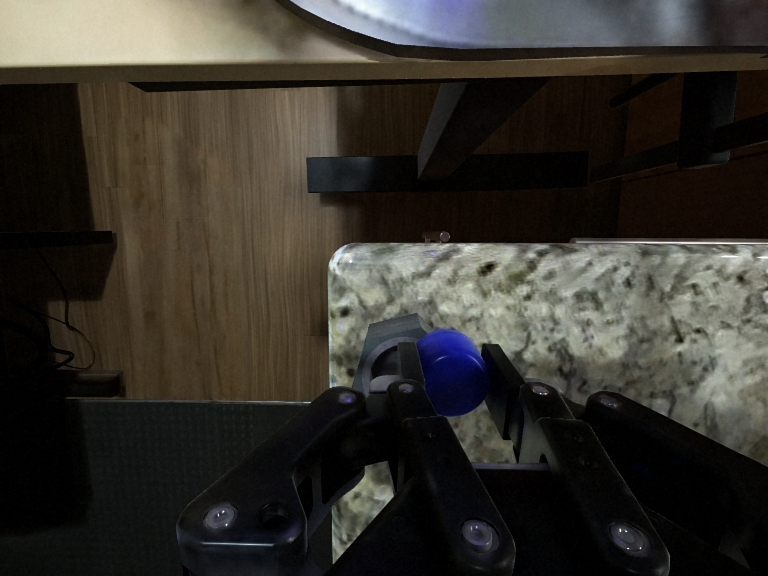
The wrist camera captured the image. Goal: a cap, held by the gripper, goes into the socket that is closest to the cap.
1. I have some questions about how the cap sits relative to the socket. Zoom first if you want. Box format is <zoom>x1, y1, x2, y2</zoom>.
<zoom>280, 210, 560, 490</zoom>
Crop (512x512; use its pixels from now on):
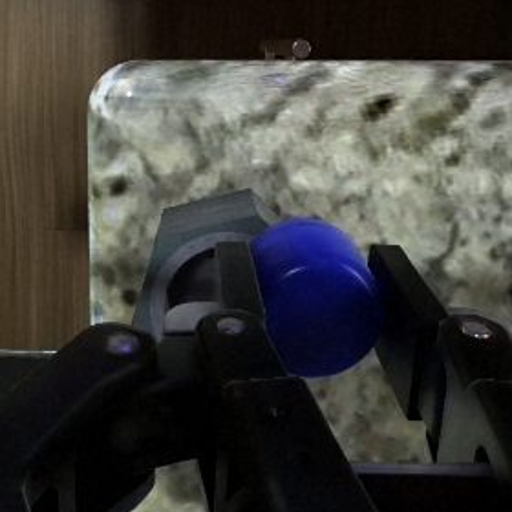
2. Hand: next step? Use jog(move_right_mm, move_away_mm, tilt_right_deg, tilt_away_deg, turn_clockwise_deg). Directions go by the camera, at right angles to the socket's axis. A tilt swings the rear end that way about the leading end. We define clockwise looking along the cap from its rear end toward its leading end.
jog(-18.9, 5.3, 0, -7, 0)
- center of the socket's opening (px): (228, 308)
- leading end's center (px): (300, 276)
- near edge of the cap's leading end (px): (287, 219)
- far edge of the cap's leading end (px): (312, 331)
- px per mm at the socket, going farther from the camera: 3.9
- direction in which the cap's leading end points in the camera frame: [-0.02, -0.26, 0.97]
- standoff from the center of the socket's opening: 3.6 mm
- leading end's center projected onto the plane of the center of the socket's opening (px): (298, 271)
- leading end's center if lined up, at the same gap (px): (228, 314)
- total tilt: 7 degrees
